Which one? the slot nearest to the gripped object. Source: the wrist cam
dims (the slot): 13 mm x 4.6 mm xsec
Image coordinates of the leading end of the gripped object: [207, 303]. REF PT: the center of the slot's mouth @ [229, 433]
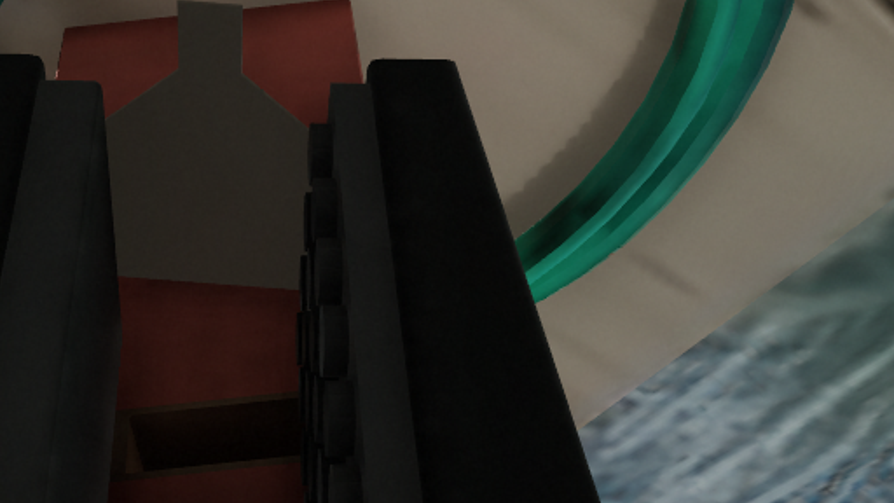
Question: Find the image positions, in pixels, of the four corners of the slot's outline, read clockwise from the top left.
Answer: [129, 415], [328, 394], [333, 451], [125, 473]
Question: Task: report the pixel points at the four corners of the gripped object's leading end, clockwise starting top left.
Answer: [108, 271], [315, 287], [311, 335], [95, 319]
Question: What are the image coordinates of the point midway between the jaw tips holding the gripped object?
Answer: [207, 244]
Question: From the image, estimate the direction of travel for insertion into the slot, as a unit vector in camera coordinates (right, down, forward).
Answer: [0.08, 0.77, 0.64]
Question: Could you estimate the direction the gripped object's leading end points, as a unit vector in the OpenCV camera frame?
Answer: [-0.05, 0.76, 0.64]
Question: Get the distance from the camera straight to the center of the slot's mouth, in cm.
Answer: 7.9 cm
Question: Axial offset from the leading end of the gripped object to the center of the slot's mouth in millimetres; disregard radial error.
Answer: 11.6 mm
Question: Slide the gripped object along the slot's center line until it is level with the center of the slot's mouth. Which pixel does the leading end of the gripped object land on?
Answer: [233, 431]
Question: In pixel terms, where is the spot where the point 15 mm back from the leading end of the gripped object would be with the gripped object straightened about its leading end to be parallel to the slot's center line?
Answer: [164, 90]
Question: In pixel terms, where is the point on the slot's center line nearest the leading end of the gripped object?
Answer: [203, 304]
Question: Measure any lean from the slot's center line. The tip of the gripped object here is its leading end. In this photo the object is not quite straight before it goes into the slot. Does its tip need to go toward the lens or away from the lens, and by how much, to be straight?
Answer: Toward the lens, 2°
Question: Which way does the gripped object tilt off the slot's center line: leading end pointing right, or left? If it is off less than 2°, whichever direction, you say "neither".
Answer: left
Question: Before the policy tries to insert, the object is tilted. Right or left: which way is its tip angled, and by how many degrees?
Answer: Left, 8 degrees
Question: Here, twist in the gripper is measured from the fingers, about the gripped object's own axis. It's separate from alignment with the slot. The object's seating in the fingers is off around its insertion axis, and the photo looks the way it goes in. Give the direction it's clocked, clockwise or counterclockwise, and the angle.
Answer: clockwise, 6°
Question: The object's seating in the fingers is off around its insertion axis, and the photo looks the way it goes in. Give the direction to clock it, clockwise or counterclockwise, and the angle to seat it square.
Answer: counterclockwise, 6°
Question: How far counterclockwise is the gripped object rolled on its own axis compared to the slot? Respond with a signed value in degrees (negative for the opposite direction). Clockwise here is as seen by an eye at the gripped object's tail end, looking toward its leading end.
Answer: -7
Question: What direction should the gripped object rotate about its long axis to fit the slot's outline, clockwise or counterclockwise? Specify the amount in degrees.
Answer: counterclockwise, 7°
